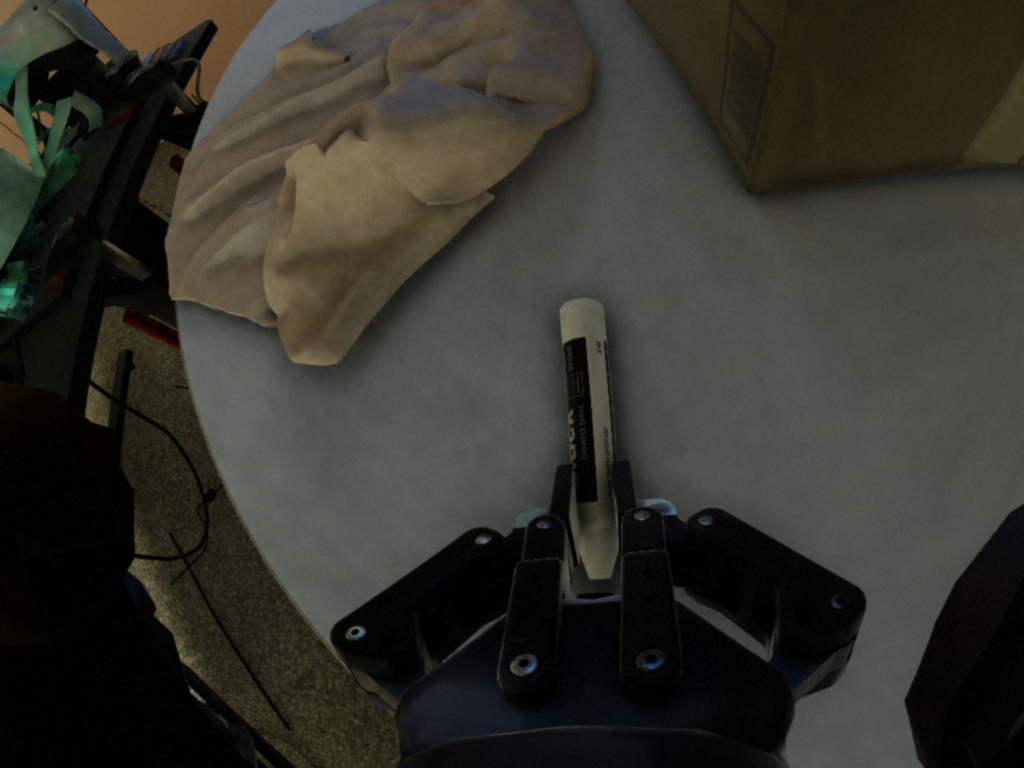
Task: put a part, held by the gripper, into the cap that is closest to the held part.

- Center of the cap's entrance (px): (595, 595)
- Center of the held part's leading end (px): (600, 578)
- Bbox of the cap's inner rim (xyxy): [576, 593, 614, 598]
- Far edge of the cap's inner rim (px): (595, 593)
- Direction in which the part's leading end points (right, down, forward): [0.03, 0.95, -0.32]
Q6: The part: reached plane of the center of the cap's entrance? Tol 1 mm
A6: No
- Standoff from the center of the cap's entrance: 6.8 mm
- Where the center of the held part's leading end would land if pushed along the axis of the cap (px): (600, 596)
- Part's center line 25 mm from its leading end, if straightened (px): (597, 512)
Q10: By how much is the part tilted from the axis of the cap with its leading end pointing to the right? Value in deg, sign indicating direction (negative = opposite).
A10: 0
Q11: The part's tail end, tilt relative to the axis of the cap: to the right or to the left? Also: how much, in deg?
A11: 0 degrees
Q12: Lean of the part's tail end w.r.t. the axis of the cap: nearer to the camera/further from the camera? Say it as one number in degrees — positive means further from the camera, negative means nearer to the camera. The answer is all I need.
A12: 0
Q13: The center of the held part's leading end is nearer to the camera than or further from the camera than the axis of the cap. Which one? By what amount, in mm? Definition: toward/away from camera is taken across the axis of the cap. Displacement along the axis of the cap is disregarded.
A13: Unclear from this view: probably between 11.0 mm nearer and 2.0 mm further. A closer look or another angle would help.
